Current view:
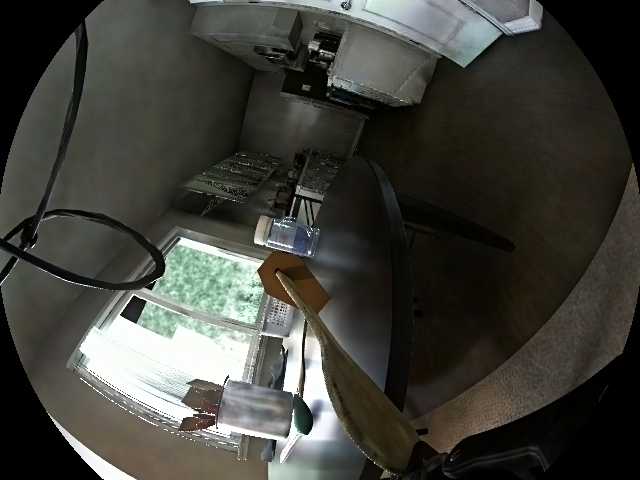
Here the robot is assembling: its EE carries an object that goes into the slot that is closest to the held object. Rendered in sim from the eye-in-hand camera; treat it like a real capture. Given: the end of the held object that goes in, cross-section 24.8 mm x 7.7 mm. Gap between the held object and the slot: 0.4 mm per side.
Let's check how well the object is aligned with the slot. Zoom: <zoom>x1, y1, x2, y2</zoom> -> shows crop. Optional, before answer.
<zoom>230, 240, 330, 340</zoom>
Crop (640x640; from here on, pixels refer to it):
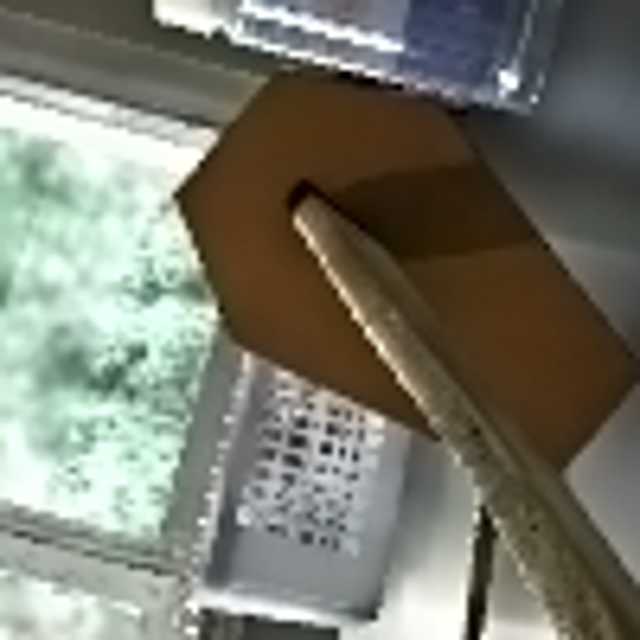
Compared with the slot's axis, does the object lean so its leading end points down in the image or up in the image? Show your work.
Leading end at (338, 230)
50 mm back along its center line: (380, 302)
If it were straight, that would be at (332, 265)
The difference has a component of 38.5 px down in the image
At about 4.83 px/mm, that's 38.5 / 4.83 = 8.0 mm
Its tail end leans asin(8.0 / 50) = 9° that way, so its leading end points up in the image
Final answer: Up
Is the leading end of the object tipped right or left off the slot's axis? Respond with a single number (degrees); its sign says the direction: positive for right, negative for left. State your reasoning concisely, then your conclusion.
Leading end at (338, 230)
50 mm back along its center line: (380, 302)
If it were straight, that would be at (332, 265)
The difference has a component of 46.5 px right
At about 4.92 px/mm, that's 46.5 / 4.92 = 9.5 mm
Its tail end leans asin(9.5 / 50) = 11° that way, so its leading end points left
Final answer: -11
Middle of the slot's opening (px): (333, 223)
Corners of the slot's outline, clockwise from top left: (303, 175), (385, 243), (363, 270), (280, 202)
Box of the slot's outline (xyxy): [280, 175, 385, 270]
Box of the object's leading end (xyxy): [297, 196, 378, 263]
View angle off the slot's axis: 8 deg
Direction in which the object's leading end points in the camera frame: [-0.33, -0.14, 0.94]
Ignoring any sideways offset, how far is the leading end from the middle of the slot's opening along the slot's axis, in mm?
Can't tell exactly from nearly end-on: roughly 0 to 9 mm. A side view would settle it.
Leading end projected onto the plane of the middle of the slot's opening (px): (338, 229)
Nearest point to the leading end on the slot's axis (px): (332, 225)
